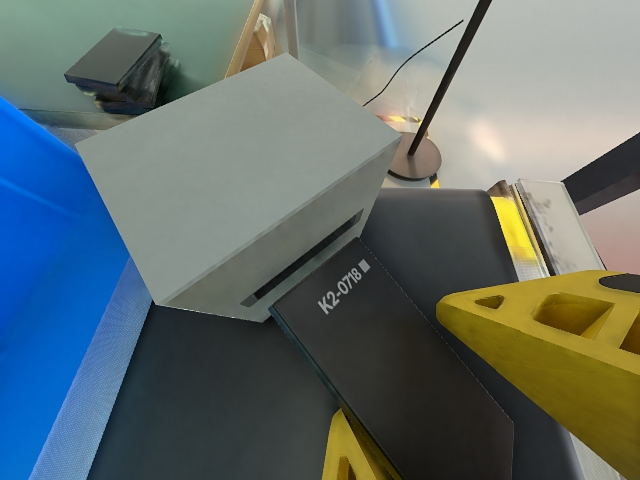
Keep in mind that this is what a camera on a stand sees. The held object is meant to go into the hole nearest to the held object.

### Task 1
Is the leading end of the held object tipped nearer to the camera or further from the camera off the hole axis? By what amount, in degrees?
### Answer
nearer, 12.3°
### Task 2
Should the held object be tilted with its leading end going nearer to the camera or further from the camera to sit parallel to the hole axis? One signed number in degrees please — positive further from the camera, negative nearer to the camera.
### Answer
+12.3
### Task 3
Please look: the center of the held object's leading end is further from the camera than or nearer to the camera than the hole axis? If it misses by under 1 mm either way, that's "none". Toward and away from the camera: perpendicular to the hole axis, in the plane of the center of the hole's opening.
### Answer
nearer
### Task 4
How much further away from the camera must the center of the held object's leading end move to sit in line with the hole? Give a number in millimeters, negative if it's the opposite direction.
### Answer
+2.6
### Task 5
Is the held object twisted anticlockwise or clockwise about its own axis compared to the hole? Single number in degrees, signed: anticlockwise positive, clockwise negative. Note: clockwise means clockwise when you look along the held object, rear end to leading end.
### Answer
-24.1
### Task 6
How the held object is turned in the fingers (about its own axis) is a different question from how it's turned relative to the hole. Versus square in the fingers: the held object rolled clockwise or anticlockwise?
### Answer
clockwise
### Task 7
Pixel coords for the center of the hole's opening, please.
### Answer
(308, 255)
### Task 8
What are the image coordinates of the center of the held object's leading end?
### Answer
(319, 266)
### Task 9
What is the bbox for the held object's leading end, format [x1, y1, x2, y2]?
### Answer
[266, 235, 357, 308]
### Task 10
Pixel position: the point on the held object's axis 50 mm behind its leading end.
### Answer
(415, 386)
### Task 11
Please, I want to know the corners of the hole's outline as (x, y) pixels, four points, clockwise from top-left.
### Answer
(250, 296), (356, 213), (353, 225), (258, 300)
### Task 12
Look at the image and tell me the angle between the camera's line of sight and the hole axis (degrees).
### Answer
73.4°
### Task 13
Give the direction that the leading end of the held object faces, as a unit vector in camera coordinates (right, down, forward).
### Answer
[-0.63, -0.77, 0.10]
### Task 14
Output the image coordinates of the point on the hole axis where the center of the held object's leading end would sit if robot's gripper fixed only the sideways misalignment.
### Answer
(319, 268)
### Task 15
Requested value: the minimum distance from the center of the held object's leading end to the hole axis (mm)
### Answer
2.6 mm
